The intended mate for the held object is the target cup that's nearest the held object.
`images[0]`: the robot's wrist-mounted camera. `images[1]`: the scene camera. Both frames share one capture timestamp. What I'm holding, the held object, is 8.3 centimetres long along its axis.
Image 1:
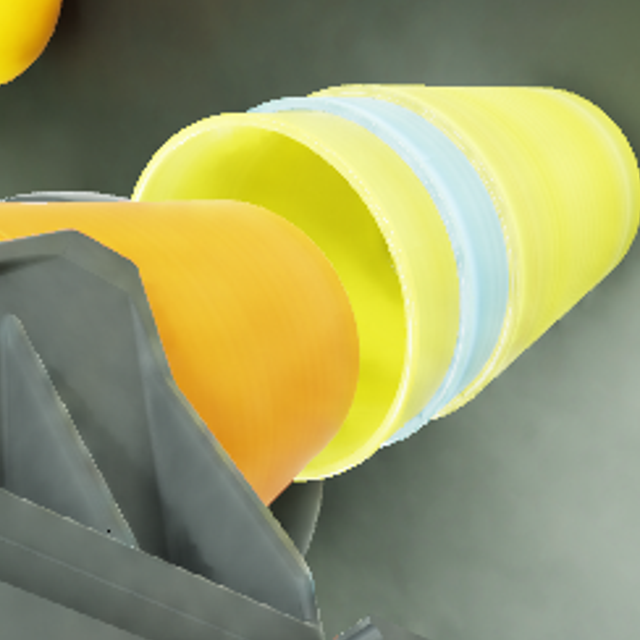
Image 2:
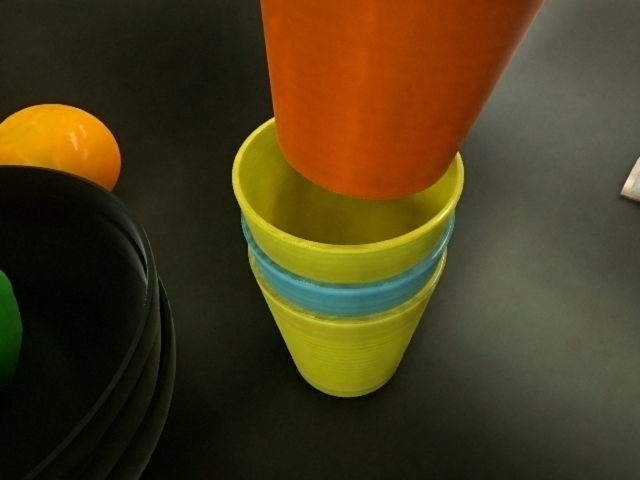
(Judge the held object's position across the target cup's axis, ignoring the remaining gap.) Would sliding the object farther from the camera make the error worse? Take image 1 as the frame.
No

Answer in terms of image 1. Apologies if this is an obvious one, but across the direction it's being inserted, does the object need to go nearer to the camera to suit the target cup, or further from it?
further

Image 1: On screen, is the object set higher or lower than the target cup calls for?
lower

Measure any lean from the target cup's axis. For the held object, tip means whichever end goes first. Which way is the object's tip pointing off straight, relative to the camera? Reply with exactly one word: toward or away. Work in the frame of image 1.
away

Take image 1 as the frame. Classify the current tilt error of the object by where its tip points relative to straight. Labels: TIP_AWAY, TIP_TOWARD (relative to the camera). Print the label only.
TIP_AWAY

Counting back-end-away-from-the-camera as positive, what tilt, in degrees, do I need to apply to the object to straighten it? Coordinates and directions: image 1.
8 degrees
